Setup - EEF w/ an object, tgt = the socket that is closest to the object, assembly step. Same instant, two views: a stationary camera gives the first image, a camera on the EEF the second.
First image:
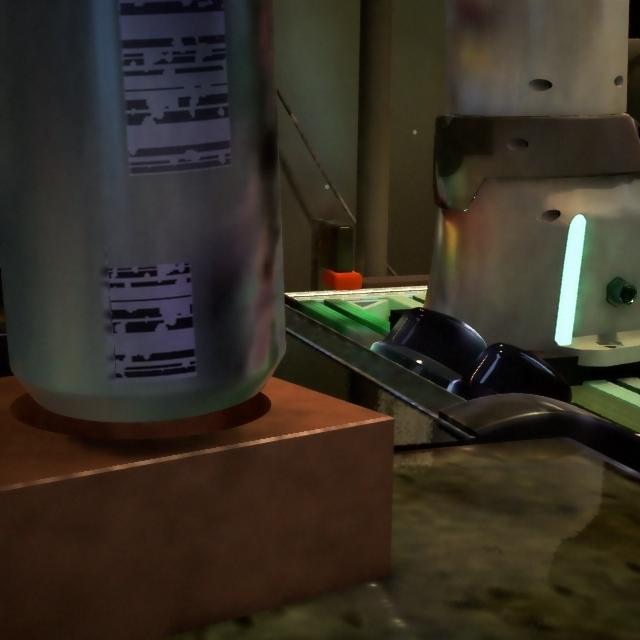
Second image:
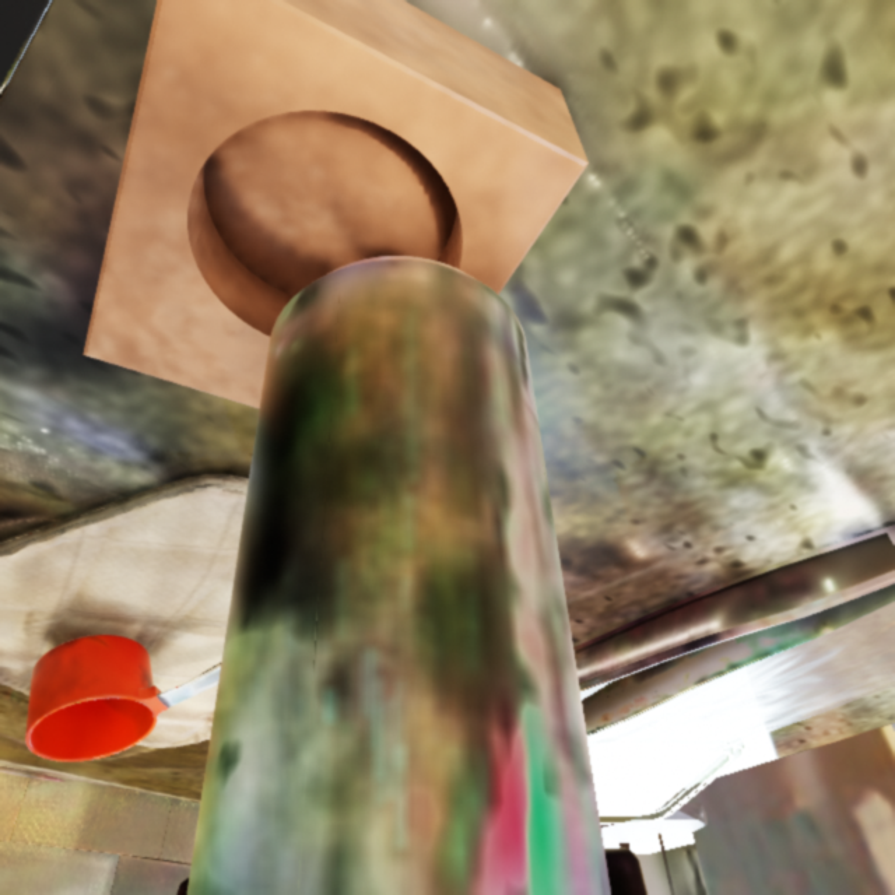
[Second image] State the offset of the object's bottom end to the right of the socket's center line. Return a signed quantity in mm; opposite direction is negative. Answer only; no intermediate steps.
17

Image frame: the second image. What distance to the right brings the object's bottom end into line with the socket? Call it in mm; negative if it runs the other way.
-17

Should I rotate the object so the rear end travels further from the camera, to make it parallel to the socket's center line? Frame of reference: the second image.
No

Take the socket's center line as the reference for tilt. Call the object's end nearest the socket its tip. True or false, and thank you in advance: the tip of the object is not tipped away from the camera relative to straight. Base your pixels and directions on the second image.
True

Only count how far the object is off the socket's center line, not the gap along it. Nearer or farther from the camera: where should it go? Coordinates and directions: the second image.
nearer

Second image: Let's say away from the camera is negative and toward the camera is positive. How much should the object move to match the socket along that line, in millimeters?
+17 mm

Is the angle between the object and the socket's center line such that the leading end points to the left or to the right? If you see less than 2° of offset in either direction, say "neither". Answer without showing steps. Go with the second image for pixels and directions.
neither
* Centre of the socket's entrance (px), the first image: (142, 403)
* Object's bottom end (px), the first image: (151, 384)
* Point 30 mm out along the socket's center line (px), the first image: (140, 274)
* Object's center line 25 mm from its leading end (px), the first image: (144, 269)
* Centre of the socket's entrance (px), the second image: (328, 247)
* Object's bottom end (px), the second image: (399, 341)
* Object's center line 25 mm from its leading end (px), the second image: (399, 425)
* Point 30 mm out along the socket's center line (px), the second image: (318, 334)
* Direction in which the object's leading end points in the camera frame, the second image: [-0.04, -0.80, 0.60]
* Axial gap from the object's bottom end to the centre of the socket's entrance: 10 mm
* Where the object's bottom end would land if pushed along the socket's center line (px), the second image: (399, 314)
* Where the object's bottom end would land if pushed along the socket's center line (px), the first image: (152, 431)
